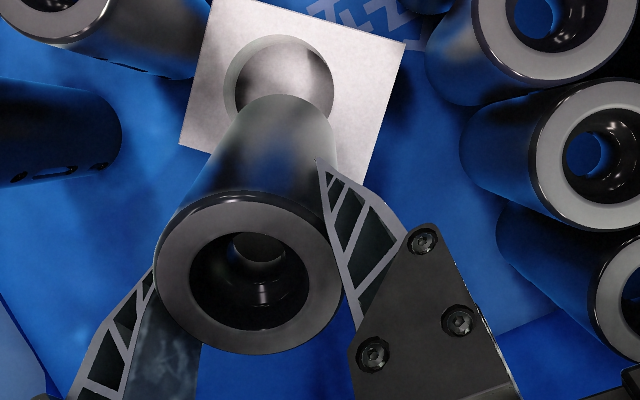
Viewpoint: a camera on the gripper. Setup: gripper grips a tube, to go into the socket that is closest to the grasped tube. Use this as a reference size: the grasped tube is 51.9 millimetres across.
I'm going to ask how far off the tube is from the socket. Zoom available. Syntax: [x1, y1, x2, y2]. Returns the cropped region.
[70, 0, 460, 390]
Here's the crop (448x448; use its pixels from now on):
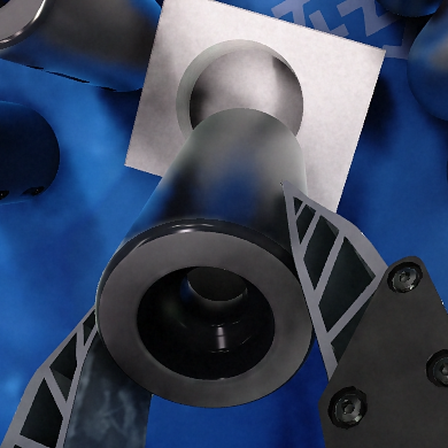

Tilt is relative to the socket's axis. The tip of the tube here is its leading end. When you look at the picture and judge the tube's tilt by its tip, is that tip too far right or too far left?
The tip is too far left.

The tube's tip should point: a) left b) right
b

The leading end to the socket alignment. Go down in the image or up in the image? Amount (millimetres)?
Up, 27 mm

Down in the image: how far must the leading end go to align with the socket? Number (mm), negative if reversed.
-27

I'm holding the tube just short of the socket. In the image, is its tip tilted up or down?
Up
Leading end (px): [243, 169]
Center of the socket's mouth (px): [239, 106]
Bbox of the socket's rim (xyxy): [176, 39, 303, 171]
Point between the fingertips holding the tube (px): [220, 239]
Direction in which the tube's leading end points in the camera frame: [0.00, -0.43, 0.90]

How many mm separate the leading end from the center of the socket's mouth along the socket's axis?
Unclear from nearly end-on: probably 0 to 18 mm. A look from the side would help.
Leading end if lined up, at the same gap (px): [235, 104]
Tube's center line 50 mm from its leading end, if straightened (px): [218, 173]
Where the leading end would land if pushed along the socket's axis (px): [246, 168]
